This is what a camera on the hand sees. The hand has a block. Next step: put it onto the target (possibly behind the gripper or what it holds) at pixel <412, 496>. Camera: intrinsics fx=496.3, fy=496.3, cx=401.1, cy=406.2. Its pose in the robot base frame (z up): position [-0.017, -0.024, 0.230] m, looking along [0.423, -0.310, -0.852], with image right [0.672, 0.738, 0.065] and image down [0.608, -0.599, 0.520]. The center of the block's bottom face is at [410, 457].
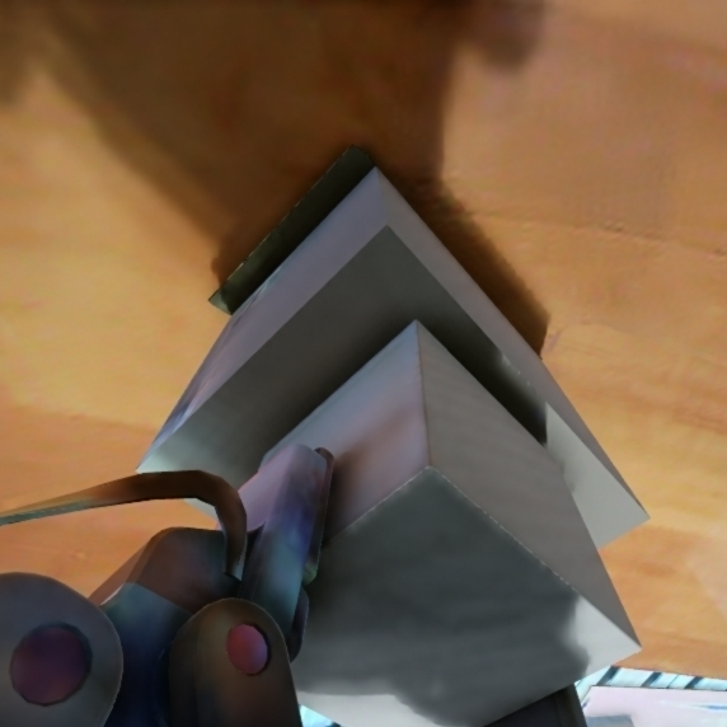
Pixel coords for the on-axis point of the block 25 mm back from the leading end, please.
[413, 519]
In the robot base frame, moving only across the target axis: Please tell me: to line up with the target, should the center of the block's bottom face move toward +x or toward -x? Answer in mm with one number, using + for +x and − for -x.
+15.2
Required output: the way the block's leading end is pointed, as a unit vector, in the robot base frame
[0.05, 0.03, -1.00]
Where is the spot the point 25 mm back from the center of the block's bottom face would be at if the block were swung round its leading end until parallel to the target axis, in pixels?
[418, 520]
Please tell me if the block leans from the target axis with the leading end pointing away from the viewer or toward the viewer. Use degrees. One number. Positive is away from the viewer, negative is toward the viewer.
+1
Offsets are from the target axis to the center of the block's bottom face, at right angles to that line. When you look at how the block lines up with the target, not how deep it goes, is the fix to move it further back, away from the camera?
Yes
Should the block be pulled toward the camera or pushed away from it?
pushed
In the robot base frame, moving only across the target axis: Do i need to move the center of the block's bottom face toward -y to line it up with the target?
yes
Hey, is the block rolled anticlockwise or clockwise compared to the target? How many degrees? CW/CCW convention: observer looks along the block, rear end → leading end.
1° anticlockwise
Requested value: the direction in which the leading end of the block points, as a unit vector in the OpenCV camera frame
[-0.01, -0.51, 0.86]
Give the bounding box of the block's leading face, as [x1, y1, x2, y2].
[263, 317, 555, 560]
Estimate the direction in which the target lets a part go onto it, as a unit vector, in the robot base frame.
[0.00, 0.00, -1.00]
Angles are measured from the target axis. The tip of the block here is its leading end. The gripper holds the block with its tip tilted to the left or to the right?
The tip is tilted to the right.
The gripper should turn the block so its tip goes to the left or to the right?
So the tip goes to the left.
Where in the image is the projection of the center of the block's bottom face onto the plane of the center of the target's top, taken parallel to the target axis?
[409, 446]
